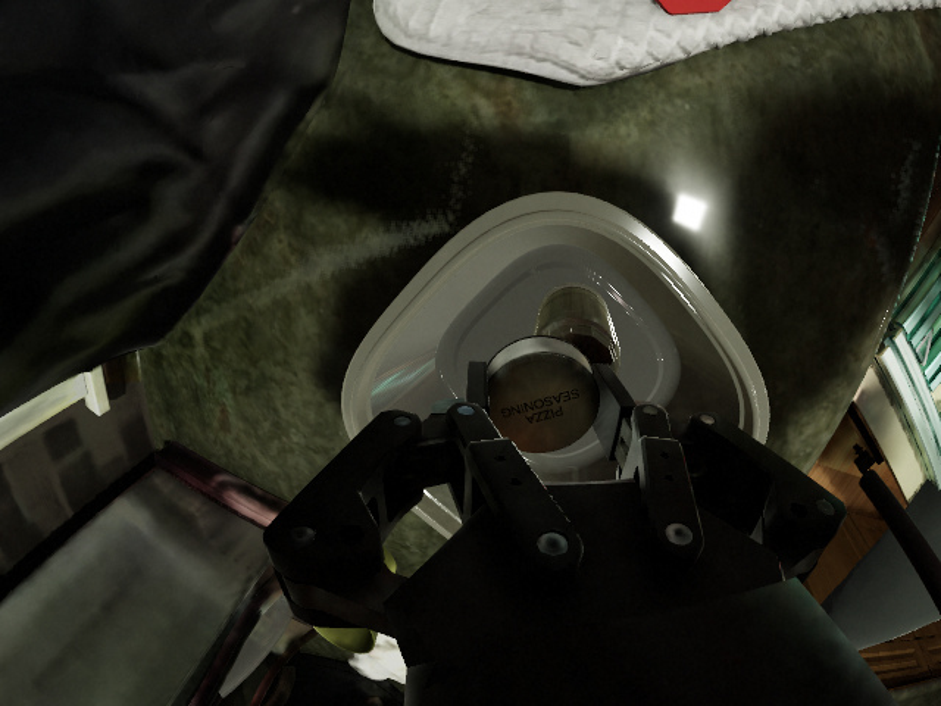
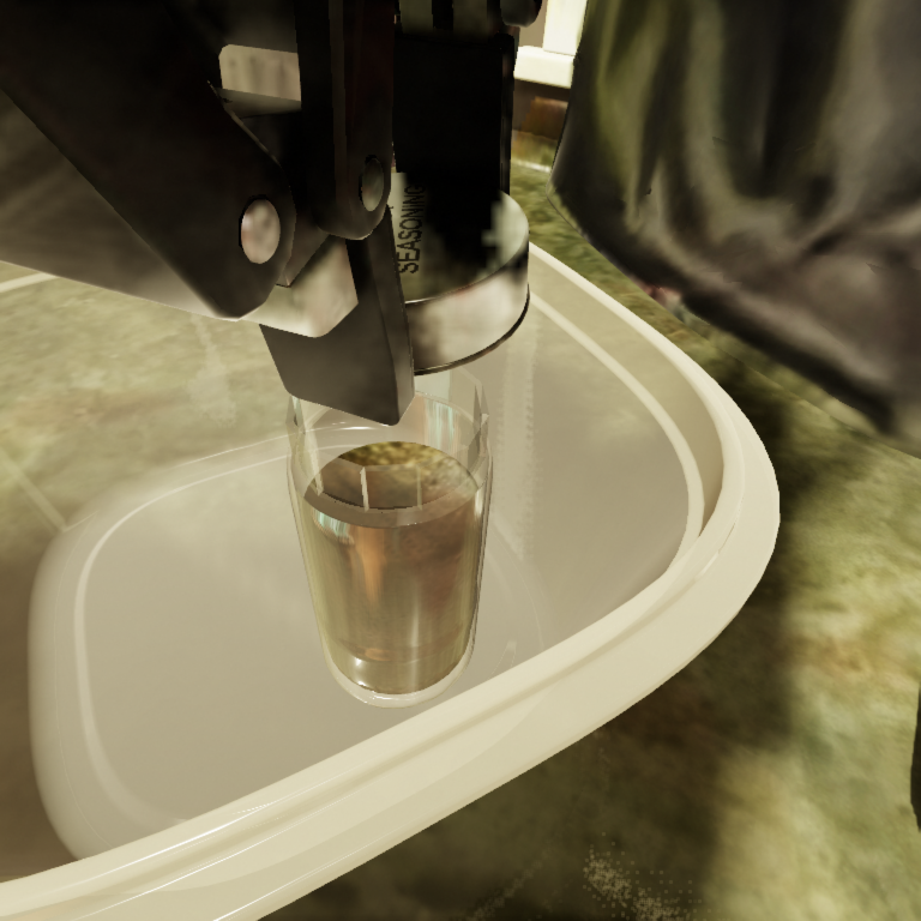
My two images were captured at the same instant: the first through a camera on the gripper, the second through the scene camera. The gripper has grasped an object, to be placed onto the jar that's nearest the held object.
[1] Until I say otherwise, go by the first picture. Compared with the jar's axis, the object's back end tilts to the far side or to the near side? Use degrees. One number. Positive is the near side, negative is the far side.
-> -3.2
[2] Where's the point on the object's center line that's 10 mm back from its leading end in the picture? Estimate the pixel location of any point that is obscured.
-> [540, 400]
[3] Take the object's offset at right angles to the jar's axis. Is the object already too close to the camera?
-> No
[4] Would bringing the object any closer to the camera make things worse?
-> No
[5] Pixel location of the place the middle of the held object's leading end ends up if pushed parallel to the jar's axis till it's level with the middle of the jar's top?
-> [540, 373]
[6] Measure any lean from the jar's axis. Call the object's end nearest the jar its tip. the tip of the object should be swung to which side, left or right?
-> right
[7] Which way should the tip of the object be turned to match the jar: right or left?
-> Right
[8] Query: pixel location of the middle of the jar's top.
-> [574, 372]
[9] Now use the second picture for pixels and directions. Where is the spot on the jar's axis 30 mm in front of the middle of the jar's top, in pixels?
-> [381, 244]
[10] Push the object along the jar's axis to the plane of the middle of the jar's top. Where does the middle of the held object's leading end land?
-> [411, 360]
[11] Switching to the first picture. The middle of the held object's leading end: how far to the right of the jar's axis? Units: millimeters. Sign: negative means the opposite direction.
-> -14.2
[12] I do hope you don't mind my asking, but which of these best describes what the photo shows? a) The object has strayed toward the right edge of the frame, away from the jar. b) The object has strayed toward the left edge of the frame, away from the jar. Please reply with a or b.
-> b
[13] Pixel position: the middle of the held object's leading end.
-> [538, 387]
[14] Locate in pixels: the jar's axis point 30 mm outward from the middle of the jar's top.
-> [575, 407]
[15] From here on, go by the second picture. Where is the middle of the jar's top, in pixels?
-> [388, 400]
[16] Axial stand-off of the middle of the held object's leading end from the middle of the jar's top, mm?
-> 13.5 mm
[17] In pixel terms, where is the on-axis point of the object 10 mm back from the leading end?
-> [403, 251]
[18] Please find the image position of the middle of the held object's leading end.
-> [410, 299]
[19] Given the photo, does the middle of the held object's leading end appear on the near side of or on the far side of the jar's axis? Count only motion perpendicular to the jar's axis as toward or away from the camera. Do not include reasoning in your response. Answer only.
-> Far side
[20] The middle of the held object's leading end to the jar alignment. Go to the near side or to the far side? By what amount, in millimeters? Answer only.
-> Near side, 13.5 mm
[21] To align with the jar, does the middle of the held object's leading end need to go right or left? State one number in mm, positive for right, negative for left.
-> -4.6
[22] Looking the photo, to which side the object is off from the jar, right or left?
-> Right
